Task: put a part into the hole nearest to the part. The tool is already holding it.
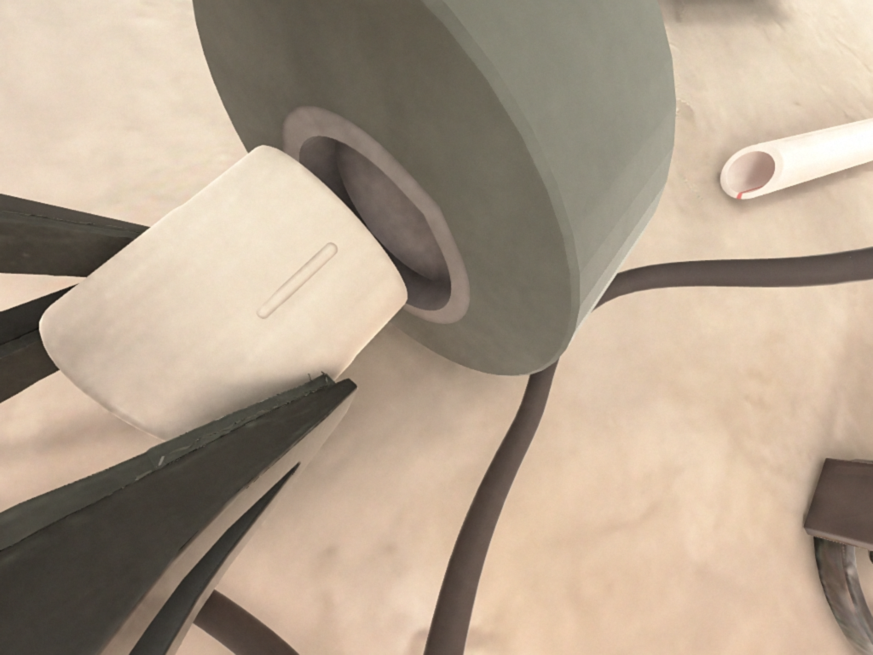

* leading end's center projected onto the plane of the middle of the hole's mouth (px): (353, 223)
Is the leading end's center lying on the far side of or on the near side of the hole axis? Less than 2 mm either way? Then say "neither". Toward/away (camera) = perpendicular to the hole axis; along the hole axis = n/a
far side
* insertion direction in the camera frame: [0.63, -0.70, 0.34]
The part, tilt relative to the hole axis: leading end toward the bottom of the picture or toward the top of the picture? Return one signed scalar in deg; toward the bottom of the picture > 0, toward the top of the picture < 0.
-3
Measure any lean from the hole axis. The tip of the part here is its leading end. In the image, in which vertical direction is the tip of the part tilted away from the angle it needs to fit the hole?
Up
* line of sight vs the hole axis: 67 deg
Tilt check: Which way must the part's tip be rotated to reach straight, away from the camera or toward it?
The tip must be rotated 7° away from the camera.
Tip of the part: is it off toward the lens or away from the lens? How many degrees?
Toward the lens, 7°
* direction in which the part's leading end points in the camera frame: [0.65, -0.73, 0.21]
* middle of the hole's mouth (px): (374, 239)
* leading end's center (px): (339, 234)
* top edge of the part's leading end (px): (260, 152)
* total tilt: 8 deg
